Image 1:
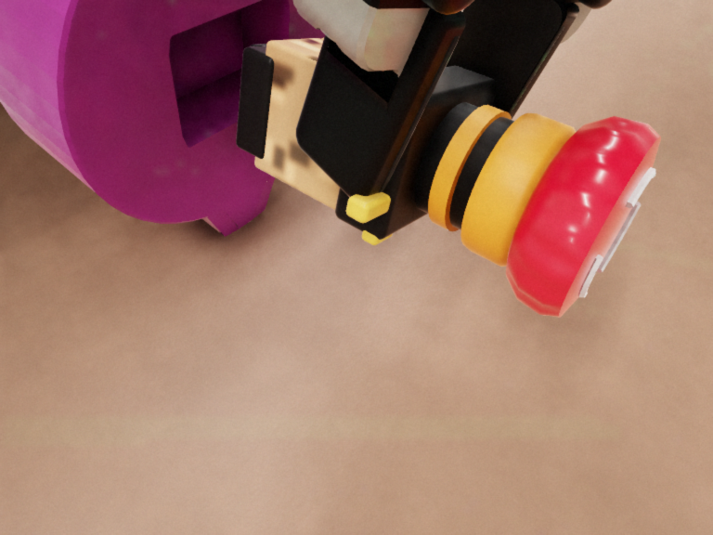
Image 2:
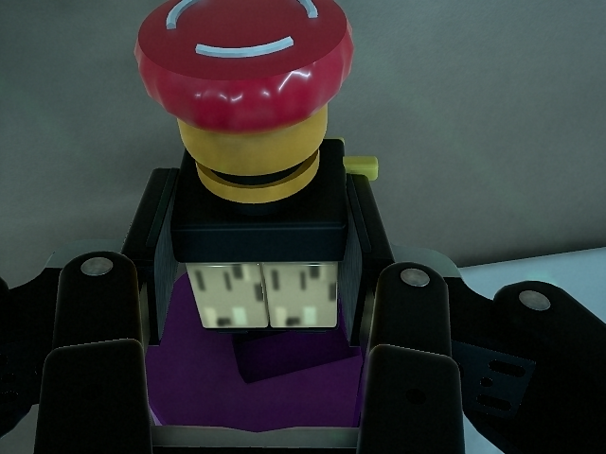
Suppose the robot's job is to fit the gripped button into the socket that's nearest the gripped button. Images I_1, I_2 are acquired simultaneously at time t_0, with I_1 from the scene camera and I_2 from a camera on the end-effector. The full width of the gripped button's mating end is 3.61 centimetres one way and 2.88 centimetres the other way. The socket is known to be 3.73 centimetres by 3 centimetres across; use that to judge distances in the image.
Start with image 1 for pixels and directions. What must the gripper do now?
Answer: Swing the gripped button's tail end 6° toward the bottom of the picture and 4° further from the camera, pivoting on its leading end. Turn it 17° anticlockwise, as seen from its tail end. Shift the gripped button 2.8 mm toward the bottom of the picture and 4.3 mm nearer to the camera. Then guide it straight in.
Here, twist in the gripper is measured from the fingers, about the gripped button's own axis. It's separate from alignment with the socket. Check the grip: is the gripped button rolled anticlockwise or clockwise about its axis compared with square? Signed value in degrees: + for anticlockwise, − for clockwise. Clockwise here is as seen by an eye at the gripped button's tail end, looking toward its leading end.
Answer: -3
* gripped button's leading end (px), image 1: [287, 88]
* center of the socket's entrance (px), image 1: [236, 70]
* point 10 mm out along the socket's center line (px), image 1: [264, 88]
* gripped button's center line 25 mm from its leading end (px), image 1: [367, 124]
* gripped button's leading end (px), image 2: [273, 300]
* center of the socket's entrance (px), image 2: [294, 328]
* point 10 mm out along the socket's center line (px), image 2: [292, 305]
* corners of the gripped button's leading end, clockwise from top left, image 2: [216, 269], [335, 268], [337, 334], [206, 335]
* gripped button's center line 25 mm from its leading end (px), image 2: [267, 240]
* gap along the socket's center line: 12.9 mm
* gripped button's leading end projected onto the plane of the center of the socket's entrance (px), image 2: [277, 330]
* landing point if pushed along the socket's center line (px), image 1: [251, 66]
